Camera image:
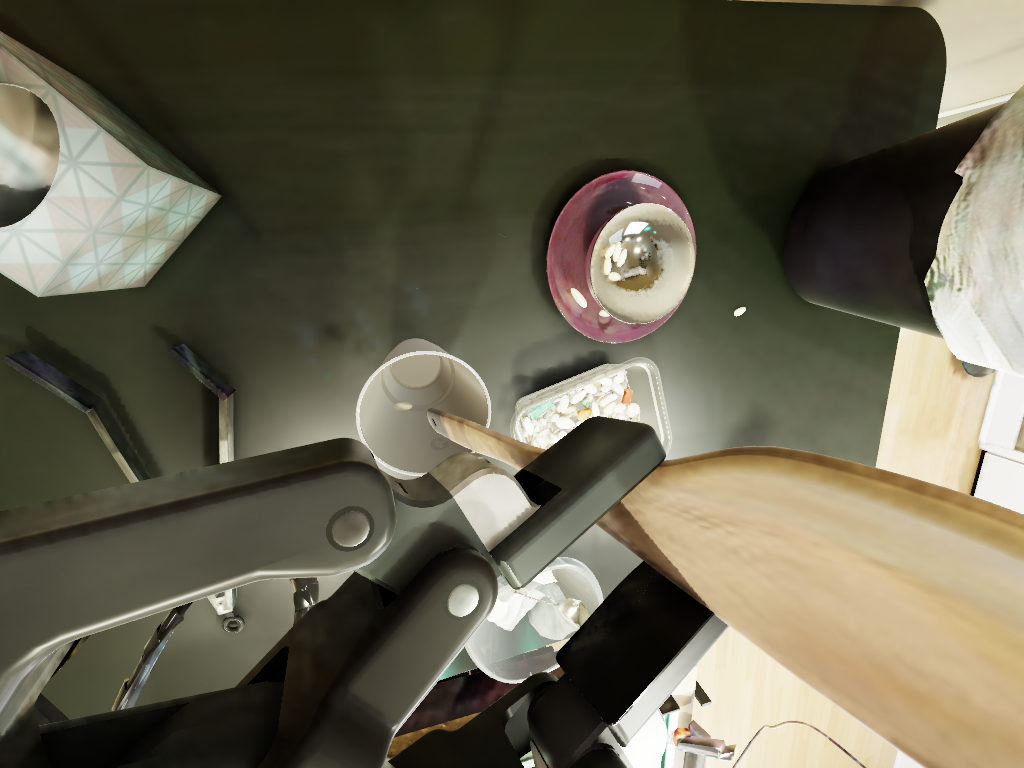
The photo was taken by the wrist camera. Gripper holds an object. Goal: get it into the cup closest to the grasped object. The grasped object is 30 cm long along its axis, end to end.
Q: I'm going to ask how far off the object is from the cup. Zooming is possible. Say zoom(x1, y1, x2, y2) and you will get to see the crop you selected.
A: zoom(330, 310, 550, 530)
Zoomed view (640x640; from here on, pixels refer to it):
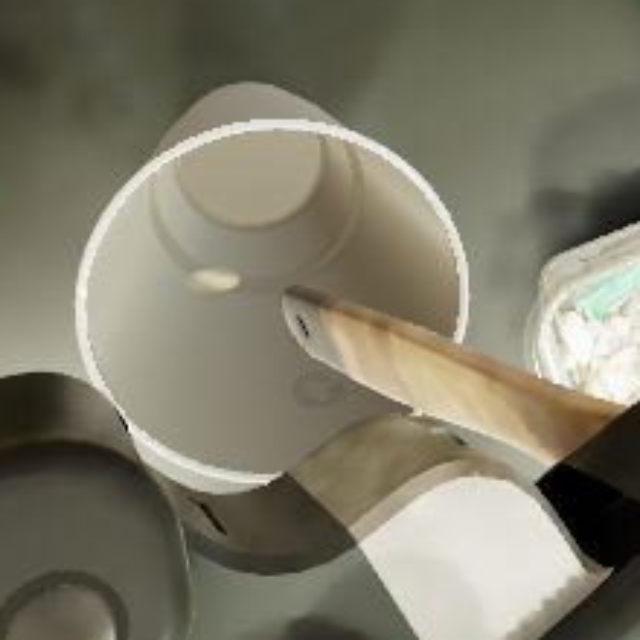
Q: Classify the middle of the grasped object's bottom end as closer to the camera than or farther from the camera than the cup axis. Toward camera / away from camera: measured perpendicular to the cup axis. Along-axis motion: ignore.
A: Closer
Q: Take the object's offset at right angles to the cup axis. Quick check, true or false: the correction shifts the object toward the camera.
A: False
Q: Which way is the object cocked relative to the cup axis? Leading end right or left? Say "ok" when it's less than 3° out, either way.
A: Left
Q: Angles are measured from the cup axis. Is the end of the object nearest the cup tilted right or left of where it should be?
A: left
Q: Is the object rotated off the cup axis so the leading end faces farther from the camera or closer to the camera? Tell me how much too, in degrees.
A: Farther, 12°
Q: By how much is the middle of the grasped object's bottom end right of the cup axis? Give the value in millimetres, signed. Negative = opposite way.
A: +4.0
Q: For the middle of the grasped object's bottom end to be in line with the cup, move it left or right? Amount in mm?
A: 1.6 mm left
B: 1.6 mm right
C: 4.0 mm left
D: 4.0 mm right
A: C
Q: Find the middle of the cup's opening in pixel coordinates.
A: [280, 309]
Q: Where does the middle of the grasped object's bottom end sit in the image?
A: [300, 320]
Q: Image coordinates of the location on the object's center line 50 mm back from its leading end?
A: [355, 346]
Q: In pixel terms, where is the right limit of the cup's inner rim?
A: [459, 267]
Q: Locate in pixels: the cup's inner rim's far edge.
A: [317, 471]
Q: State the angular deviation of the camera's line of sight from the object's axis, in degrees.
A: 14°
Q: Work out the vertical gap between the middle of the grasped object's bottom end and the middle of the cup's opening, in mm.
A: 19.8 mm
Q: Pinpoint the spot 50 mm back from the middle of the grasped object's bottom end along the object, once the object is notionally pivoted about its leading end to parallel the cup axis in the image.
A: [321, 407]
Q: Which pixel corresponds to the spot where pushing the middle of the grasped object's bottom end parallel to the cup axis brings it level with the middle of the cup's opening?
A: [293, 293]
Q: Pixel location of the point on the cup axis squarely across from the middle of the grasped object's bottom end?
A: [286, 337]
